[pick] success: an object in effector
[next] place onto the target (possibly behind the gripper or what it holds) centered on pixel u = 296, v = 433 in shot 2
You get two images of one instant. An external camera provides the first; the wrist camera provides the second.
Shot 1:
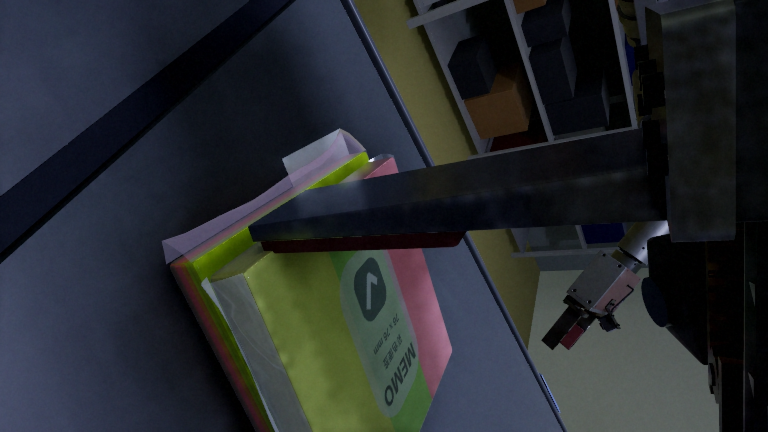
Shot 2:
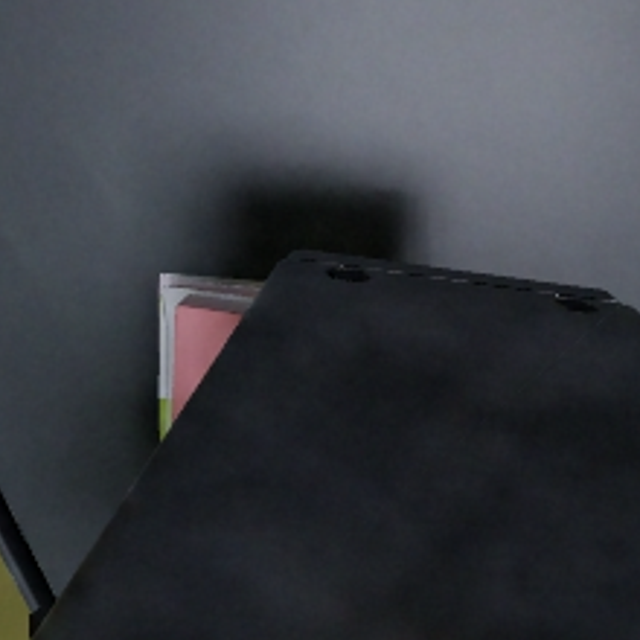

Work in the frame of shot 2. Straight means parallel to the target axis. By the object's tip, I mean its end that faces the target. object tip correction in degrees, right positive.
-6
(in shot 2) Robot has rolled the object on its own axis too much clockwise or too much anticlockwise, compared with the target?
clockwise
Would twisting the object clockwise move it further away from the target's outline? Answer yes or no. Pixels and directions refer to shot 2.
Yes
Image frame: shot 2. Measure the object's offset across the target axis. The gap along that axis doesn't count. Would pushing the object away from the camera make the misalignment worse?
No
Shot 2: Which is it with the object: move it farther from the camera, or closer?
Move it farther from the camera, 2.8 mm.
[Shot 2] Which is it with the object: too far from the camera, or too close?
Too close to the camera, 2.8 mm.
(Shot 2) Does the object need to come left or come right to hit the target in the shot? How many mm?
Left, 6.6 mm
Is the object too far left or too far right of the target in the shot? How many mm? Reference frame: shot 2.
Right, 6.6 mm
